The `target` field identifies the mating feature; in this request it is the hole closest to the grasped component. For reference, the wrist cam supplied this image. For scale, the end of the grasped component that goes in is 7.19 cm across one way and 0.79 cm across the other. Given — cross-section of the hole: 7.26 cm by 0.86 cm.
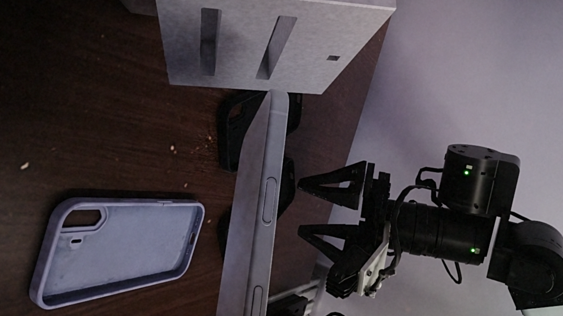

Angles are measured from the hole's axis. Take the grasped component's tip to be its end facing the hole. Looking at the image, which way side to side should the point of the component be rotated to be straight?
Left

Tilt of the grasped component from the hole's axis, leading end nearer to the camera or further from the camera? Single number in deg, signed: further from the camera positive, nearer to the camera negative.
10

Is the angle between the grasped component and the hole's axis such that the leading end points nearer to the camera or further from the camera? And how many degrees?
further, 10°

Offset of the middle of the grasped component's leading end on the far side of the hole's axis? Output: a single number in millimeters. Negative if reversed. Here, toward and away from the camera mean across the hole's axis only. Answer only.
1.1

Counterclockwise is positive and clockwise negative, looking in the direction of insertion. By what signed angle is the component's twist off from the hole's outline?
-4°

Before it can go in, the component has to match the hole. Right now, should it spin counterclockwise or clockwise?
counterclockwise

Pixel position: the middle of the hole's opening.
(272, 53)

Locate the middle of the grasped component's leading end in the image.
(263, 114)

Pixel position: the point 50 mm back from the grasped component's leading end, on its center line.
(250, 212)

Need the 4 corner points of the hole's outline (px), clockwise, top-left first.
(278, 15), (298, 17), (268, 80), (254, 79)

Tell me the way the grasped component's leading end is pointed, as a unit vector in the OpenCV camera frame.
[0.11, -0.93, 0.35]

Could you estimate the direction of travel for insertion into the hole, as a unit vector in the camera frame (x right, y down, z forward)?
[-0.01, -0.98, 0.19]

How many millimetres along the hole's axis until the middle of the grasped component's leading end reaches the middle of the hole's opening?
32.4 mm

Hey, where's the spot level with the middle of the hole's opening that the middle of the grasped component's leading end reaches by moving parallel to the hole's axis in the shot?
(263, 54)

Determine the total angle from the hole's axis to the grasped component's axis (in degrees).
12°
